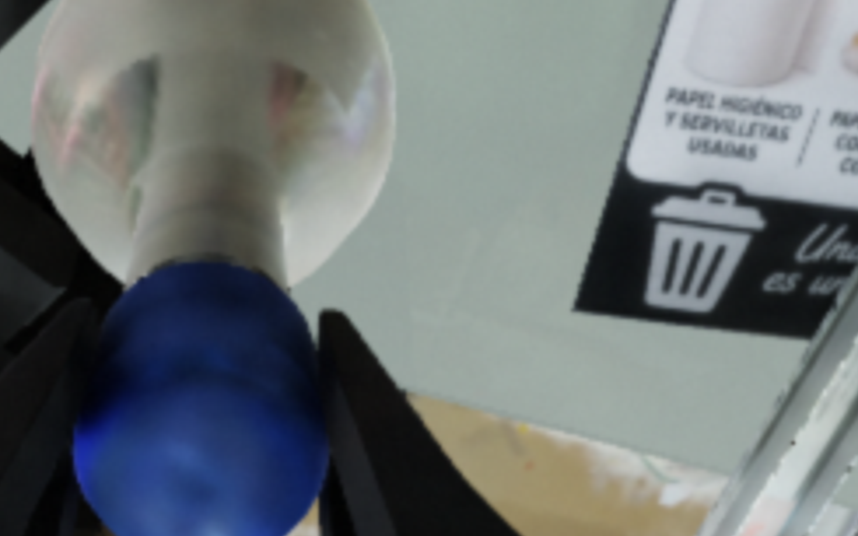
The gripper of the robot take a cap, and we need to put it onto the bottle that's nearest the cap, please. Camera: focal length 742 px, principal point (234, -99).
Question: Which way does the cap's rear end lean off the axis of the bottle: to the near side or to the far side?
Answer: Near side

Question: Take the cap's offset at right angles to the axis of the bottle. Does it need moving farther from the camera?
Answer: Yes.

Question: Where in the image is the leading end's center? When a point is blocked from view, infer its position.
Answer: (205, 361)

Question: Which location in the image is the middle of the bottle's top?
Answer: (205, 326)

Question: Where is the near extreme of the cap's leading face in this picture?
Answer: (210, 260)

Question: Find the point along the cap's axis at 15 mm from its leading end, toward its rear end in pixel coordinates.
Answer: (199, 467)

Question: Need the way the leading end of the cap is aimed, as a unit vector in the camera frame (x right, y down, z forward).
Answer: [0.01, -0.15, 0.99]

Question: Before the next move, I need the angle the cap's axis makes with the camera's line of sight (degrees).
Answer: 40 degrees

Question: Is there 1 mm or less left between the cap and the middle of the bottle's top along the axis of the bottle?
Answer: No

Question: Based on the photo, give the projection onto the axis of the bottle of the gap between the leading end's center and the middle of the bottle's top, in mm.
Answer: 8 mm

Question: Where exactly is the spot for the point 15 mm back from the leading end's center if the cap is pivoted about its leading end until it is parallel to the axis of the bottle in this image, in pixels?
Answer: (201, 479)

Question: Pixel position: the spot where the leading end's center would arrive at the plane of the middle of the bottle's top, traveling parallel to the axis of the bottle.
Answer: (207, 313)
